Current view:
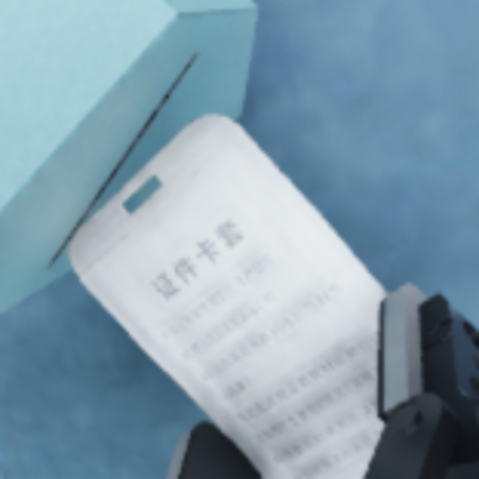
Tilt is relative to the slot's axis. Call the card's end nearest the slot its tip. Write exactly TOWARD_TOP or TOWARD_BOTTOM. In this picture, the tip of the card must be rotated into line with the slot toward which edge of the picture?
TOWARD_BOTTOM
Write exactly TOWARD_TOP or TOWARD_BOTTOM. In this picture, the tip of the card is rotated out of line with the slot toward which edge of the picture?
TOWARD_TOP
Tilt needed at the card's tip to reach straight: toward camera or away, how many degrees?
Away, 8°
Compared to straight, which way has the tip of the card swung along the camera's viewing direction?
Toward the camera
